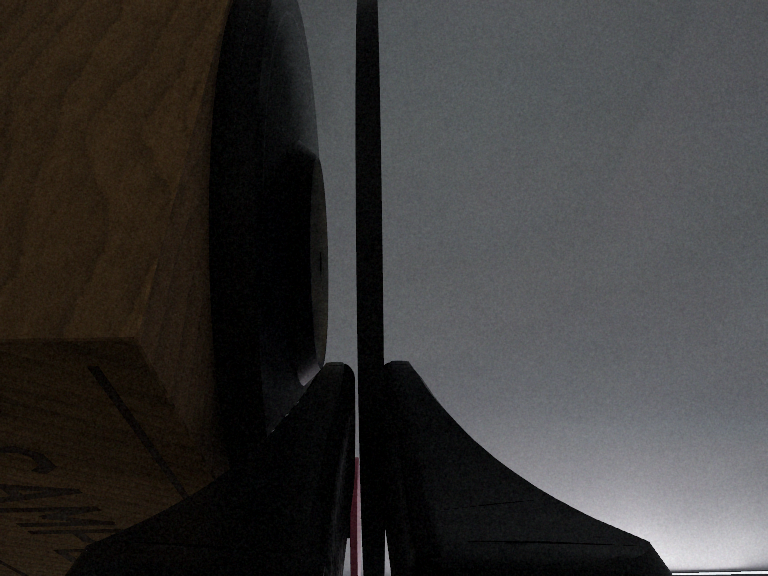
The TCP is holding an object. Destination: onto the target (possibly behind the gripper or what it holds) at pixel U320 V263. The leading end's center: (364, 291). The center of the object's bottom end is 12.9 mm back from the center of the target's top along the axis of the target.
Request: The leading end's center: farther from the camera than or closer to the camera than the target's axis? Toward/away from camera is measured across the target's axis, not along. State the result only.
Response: Closer
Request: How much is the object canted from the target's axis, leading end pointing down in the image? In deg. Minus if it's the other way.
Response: 0
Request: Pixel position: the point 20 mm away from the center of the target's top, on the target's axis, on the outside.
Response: (388, 262)
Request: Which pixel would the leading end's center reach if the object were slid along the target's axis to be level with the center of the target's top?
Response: (317, 292)
